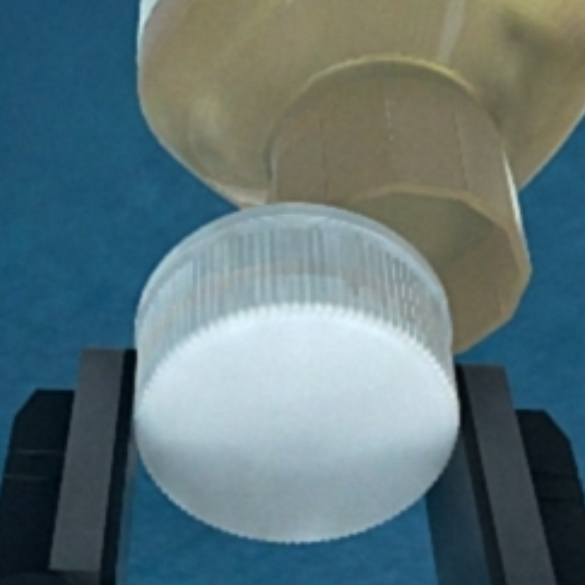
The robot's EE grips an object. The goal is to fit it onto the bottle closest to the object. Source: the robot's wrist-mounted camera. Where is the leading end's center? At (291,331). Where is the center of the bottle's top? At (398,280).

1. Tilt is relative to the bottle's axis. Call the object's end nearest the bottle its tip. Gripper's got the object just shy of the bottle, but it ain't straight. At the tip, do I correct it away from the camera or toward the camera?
Toward
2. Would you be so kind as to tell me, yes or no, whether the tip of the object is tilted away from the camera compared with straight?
Yes
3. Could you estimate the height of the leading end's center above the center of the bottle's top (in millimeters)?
6.3
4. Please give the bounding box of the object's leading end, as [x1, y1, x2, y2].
[135, 201, 448, 446]
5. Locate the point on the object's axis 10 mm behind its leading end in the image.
(294,386)
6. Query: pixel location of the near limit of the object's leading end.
(278,201)
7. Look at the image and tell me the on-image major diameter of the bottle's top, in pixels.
262
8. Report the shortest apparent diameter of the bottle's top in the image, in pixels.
181
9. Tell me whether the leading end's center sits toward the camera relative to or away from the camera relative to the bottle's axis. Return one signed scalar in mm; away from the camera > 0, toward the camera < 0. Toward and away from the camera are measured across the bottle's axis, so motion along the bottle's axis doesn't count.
1.0
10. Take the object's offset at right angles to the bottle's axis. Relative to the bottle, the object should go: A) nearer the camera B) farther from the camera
A
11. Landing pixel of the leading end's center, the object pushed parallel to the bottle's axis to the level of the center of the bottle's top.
(290,294)
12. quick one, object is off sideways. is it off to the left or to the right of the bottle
to the left
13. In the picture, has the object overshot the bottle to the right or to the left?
It has overshot to the left.
